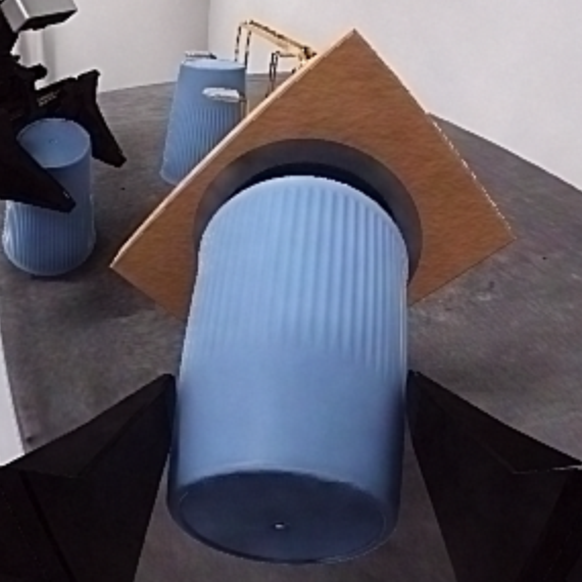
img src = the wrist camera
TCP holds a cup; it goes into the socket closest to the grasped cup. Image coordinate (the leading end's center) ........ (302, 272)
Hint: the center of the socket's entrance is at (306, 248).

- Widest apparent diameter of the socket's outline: 184 px
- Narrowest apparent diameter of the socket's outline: 155 px
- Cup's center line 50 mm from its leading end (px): (294, 361)
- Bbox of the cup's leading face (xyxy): [199, 174, 407, 348]
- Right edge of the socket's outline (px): (397, 257)
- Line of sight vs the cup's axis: 35 degrees
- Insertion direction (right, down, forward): [0.04, -0.65, 0.76]
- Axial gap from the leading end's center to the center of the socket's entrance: 33 mm
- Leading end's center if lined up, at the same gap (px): (303, 291)
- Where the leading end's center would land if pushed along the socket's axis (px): (306, 231)
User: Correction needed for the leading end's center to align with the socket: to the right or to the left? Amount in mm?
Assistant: Right, 1 mm
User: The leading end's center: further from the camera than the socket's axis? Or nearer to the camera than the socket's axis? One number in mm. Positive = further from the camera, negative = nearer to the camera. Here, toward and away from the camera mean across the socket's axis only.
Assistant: -9
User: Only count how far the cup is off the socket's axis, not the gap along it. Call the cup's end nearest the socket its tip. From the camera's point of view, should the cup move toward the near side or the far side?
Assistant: Toward the far side.
